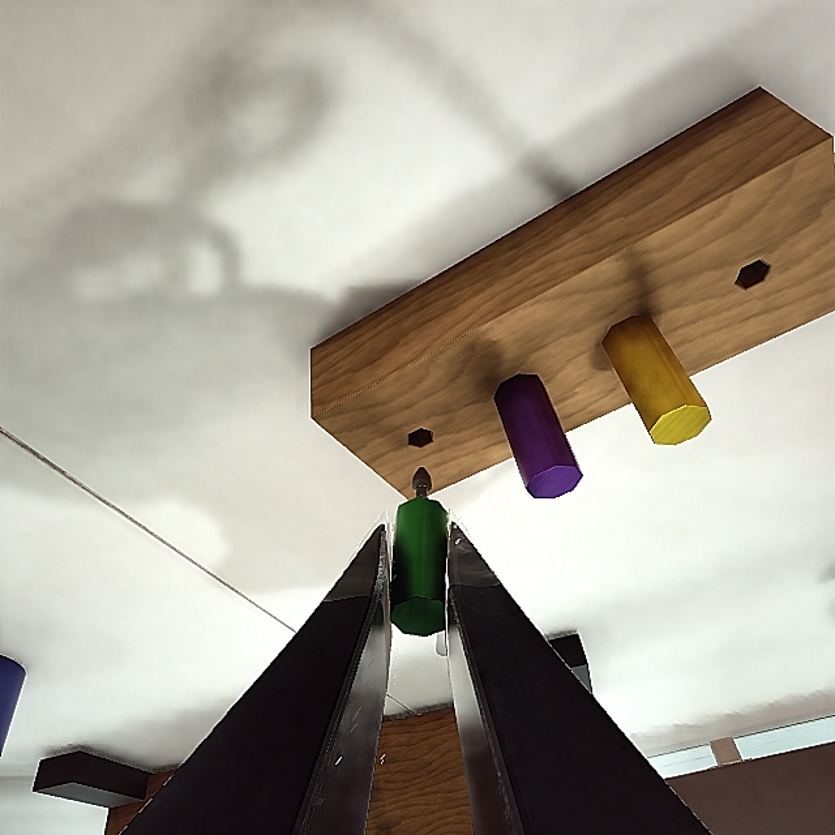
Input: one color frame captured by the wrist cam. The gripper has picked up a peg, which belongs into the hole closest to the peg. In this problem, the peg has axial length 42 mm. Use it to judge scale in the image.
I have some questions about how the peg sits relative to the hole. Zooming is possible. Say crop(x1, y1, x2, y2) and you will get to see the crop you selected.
crop(320, 420, 520, 620)
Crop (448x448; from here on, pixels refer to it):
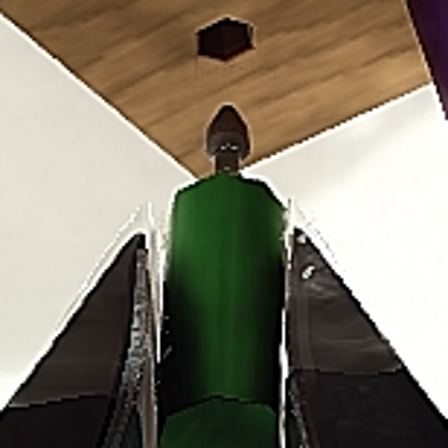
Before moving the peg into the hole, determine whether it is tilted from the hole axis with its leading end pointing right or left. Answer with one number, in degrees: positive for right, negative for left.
6
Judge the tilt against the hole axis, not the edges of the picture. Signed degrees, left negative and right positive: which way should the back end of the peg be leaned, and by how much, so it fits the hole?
+6°
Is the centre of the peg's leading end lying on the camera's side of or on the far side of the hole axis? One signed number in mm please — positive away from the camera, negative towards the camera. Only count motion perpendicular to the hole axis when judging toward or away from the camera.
3.8
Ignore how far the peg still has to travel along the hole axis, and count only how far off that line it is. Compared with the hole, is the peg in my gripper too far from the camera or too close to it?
It's too far from the camera.
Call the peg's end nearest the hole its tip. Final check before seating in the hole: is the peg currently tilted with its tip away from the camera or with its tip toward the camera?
It is tilted with its tip 14° away from the camera.
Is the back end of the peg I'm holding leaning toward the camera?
Yes.
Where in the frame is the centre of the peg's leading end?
(227, 110)
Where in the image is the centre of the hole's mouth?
(225, 42)
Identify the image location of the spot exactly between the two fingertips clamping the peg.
(227, 248)
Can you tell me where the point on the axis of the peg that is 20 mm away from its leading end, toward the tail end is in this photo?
(227, 245)
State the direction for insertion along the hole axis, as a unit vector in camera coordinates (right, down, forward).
[-0.13, -0.73, 0.67]
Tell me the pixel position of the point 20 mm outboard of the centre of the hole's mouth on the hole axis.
(253, 197)
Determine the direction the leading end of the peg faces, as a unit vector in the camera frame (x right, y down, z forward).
[0.01, -0.56, 0.83]
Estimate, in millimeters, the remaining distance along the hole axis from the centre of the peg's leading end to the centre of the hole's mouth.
6.1 mm
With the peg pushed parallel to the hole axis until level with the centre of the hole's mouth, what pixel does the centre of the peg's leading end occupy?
(220, 65)
